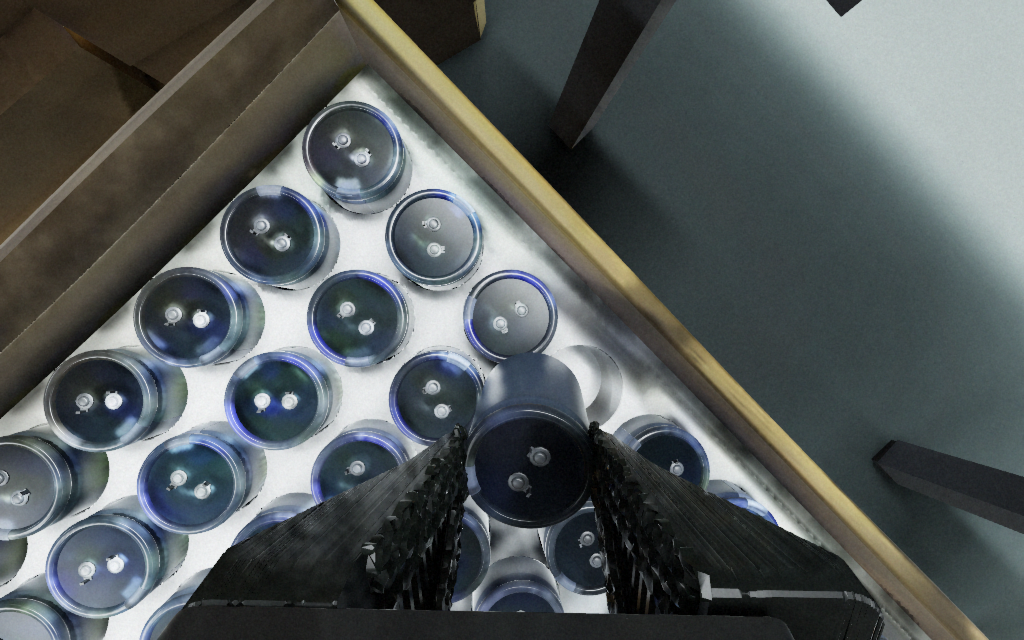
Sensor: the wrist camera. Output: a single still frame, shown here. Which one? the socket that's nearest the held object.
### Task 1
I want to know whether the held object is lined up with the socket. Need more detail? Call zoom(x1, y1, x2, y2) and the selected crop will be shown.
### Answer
zoom(370, 230, 700, 560)
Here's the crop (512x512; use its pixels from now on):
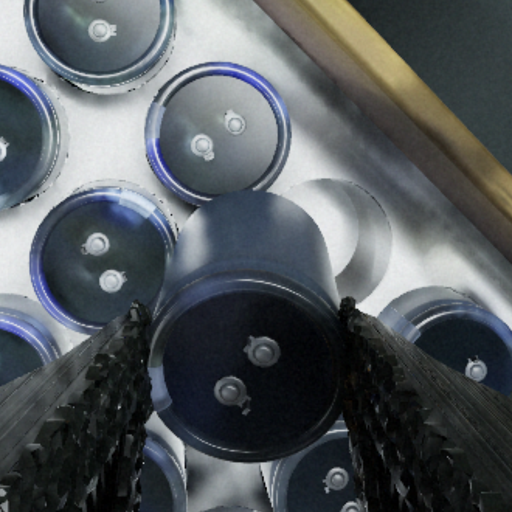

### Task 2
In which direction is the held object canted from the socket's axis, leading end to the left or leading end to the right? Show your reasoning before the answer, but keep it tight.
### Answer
Leading end at (250, 262)
50 mm back along its center line: (246, 375)
If it were straight, that would be at (287, 314)
The difference has a component of 40.0 px to the left
At about 5.57 px/mm, that's 40.0 / 5.57 = 7.2 mm
Its back end leans asin(7.2 / 50) = 8° that way, so its leading end points to the right
=> right

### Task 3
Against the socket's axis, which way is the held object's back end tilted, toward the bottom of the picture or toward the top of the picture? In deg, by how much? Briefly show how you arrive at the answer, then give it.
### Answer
Leading end at (250, 262)
50 mm back along its center line: (246, 375)
If it were straight, that would be at (287, 314)
The difference has a component of 62.9 px toward the bottom of the picture
At about 5.61 px/mm, that's 62.9 / 5.61 = 11.2 mm
Its back end leans asin(11.2 / 50) = 13° that way, so its leading end points toward the top of the picture
=> 13° down

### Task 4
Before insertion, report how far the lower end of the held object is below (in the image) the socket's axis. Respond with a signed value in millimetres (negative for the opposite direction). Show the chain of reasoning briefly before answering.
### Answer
Leading end at (250, 262), socket at (325, 246)
Gap along the axis ≈ 27.4 mm
Pushed straight in, it lands at (238, 244)
Its miss has a component of 3.3 px toward the top of the picture
Scale that way ≈ 3.47 px/mm
Offset = 3.3 / 3.47 = 1.0 mm
=> -1.0

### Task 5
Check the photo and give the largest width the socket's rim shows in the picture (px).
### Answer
137

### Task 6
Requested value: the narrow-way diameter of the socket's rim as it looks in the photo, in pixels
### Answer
132

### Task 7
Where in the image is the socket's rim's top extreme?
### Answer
(325, 177)

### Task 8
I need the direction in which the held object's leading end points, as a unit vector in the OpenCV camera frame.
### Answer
[0.06, -0.24, 0.97]
